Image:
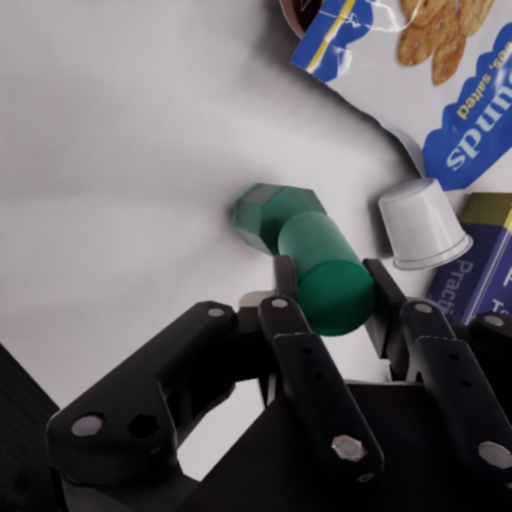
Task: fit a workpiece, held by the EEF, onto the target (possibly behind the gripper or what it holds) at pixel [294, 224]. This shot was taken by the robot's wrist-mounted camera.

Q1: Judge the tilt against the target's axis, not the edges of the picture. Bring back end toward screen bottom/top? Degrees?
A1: Toward screen top, 14°
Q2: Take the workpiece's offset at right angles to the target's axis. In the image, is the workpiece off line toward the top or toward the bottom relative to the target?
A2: Toward the bottom
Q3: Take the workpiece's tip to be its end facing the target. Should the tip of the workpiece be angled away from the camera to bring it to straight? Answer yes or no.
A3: no
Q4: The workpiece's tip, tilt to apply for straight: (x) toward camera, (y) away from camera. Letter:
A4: x
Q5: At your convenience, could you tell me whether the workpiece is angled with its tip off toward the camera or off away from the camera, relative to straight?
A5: Away
